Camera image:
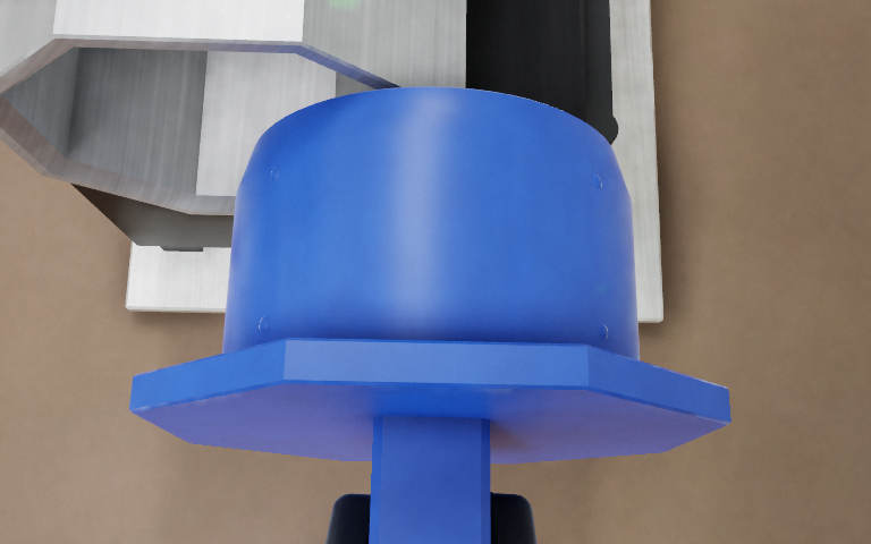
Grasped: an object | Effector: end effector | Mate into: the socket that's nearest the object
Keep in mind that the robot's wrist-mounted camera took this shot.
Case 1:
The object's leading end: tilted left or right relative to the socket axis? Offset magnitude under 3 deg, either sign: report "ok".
ok

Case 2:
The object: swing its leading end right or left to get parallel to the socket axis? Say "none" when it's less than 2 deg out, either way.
none

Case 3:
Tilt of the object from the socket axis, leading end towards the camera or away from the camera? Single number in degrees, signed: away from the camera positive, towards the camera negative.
4

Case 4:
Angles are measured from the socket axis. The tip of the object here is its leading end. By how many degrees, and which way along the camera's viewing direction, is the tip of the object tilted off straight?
4° away from the camera
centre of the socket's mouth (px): (232,149)
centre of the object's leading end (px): (434,173)
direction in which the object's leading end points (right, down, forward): [0.02, -0.95, 0.30]
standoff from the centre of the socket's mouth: 2.7 mm
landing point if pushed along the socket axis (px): (434,153)
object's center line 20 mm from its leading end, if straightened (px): (431,328)
